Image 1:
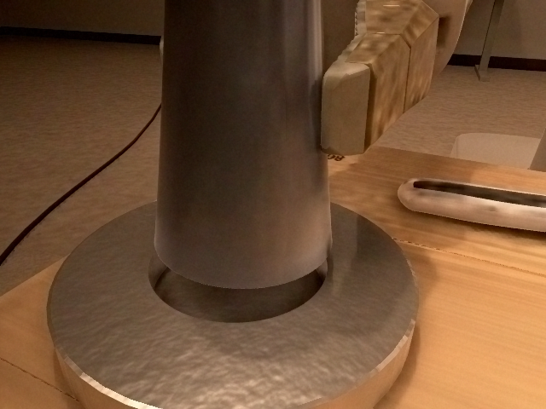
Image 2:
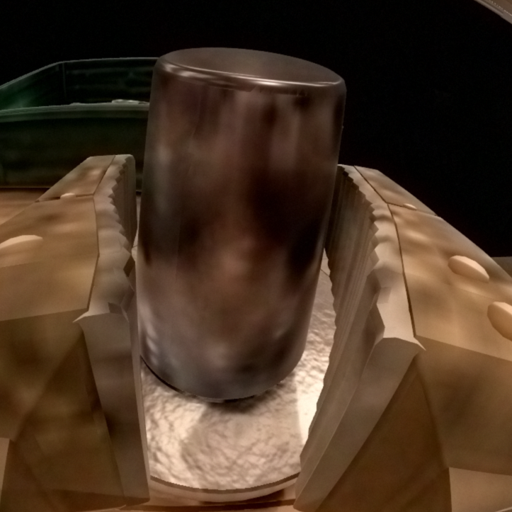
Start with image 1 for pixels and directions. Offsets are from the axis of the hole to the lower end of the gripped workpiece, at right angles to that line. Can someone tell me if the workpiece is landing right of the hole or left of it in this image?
It's landing right of it.
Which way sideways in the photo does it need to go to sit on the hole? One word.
left
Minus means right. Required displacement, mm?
3 mm
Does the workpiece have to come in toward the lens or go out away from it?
in
